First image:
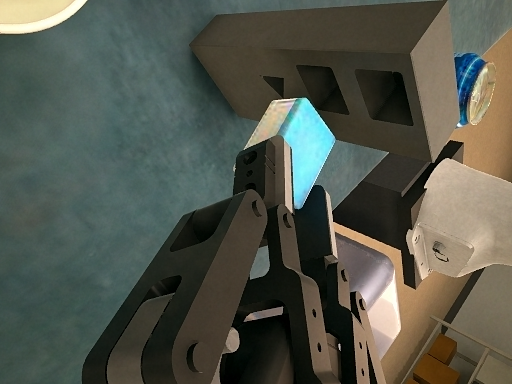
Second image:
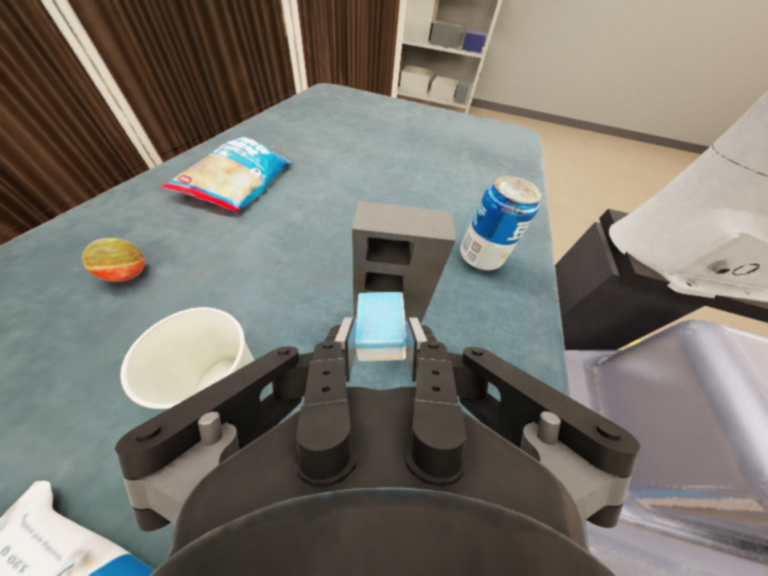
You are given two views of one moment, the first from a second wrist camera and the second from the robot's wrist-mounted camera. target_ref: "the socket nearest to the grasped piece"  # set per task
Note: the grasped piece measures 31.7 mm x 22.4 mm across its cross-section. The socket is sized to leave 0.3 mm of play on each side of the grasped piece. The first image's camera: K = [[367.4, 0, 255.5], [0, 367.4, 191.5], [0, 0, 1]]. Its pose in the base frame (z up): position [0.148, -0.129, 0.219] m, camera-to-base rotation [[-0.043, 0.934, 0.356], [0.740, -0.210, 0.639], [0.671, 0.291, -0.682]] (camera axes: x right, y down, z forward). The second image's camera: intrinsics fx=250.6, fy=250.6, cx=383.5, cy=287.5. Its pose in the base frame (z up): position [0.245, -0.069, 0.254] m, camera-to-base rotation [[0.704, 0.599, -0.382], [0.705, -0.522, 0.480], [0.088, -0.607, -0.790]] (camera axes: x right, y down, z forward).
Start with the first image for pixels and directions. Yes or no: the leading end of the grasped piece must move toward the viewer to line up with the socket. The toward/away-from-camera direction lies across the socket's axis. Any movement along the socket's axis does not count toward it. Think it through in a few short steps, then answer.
The first image: leading end at (305, 118), socket at (323, 90)
The second image: leading end at (381, 301), socket at (384, 283)
Let g be the gap along the axis, d the offset away from the first image's camera, and s the offset to the right in the first image
s ≈ 1.5 mm
In the first image it looks 15.7 mm out along the axis: 0.84 g + 0.54 d = 15.7
In the second image it looks -1.7 mm across the axis (right is positive): 0.67 d + 0.74 s = -1.7
Solving: g = 21.4 mm, d = -4.2 mm
Answer: No
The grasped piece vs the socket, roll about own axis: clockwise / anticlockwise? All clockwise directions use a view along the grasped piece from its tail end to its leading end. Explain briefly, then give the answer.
Across its leading end, its midline runs from (288, 97) to (320, 138)
Matched to the socket, that would run from (291, 96) to (317, 138)
So it's rolled about 7° anticlockwise
Answer: Anticlockwise
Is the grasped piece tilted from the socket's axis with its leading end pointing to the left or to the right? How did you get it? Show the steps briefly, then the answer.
Leading end at (305, 118)
10 mm back along its center line: (296, 134)
If it were straight, that would be at (293, 133)
The difference has a component of 2.8 px to the right
At about 2.05 px/mm, that's 2.8 / 2.05 = 1.4 mm
Its tail end leans asin(1.4 / 10) = 8° that way, so its leading end points to the left
Answer: Left
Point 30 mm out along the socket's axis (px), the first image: (290, 132)
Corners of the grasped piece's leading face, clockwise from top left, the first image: (271, 98), (307, 95), (337, 138), (303, 138)
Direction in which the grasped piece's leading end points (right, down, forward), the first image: [0.46, -0.84, 0.28]
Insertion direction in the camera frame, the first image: [0.58, -0.77, 0.24]
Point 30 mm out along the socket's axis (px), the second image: (382, 314)
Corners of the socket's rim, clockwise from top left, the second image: (365, 271), (406, 276), (402, 293), (364, 289)
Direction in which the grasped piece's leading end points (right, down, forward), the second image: [-0.01, -0.71, 0.71]
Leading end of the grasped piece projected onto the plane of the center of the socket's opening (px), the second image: (382, 279)
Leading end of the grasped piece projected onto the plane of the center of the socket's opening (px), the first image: (328, 88)
